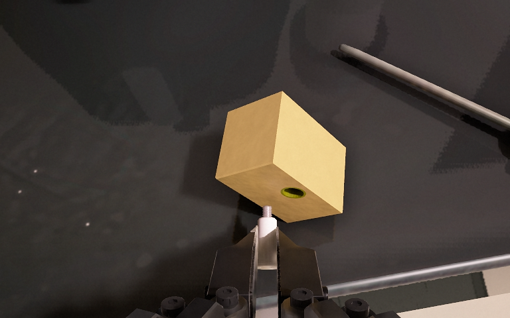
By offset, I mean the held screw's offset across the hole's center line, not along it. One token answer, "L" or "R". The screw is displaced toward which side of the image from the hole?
L

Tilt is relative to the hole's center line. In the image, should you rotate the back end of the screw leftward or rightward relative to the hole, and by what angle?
Leftward, 7°

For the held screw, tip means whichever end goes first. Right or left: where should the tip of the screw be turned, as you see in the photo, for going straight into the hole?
right

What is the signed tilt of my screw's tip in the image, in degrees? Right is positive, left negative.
-7°

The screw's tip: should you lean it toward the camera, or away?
away

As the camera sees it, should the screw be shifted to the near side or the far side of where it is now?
the near side
